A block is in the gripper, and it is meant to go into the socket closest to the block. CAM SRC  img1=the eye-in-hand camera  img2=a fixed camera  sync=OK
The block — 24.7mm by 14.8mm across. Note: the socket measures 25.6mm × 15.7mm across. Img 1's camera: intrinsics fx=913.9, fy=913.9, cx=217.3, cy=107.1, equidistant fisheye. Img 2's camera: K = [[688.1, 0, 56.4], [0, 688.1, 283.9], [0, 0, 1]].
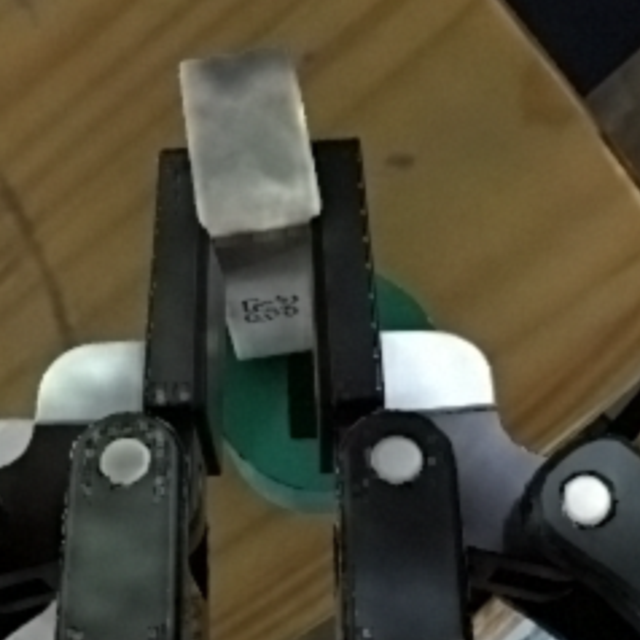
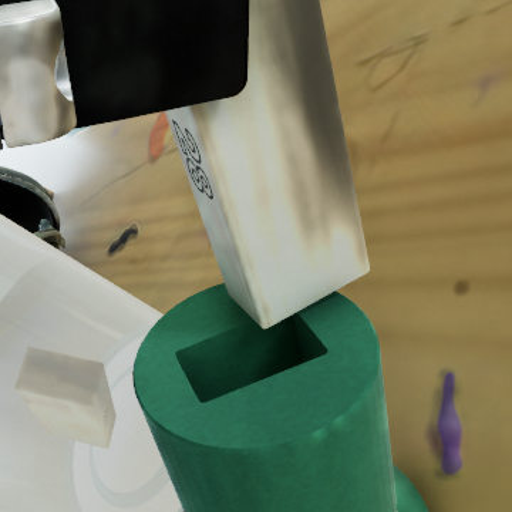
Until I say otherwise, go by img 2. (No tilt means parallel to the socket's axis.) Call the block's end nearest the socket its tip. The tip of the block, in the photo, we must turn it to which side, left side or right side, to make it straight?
left
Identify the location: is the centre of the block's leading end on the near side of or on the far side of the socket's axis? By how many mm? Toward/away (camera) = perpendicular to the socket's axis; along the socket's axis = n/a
15.6 mm to the far side
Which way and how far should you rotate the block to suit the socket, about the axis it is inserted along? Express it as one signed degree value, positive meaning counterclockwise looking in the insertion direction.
-7°
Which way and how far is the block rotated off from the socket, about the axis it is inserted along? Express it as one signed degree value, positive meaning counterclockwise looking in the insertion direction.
+7°
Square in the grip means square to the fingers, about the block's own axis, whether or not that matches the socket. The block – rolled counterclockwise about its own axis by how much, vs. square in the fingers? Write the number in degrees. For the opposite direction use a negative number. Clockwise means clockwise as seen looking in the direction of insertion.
7
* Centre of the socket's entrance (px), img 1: [327, 373]
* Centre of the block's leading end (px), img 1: [266, 296]
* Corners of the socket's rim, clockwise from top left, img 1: [284, 313], [363, 309], [372, 435], [289, 439]
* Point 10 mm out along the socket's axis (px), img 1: [329, 361]
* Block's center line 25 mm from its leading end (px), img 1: [261, 258]
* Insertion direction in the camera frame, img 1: [0.08, 0.50, 0.86]
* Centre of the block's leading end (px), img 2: [297, 284]
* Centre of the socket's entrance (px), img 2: [247, 352]
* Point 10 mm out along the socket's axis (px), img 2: [237, 314]
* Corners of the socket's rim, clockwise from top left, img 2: [173, 352], [290, 304], [330, 352], [200, 404]
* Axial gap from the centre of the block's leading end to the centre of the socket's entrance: 1.3 mm
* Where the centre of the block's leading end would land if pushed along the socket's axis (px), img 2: [298, 289]
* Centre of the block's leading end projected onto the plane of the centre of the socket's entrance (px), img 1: [266, 298]
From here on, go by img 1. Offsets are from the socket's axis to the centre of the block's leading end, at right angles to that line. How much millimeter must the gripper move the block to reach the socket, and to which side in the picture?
12.3 mm to the right
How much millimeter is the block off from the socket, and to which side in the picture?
12.3 mm to the left
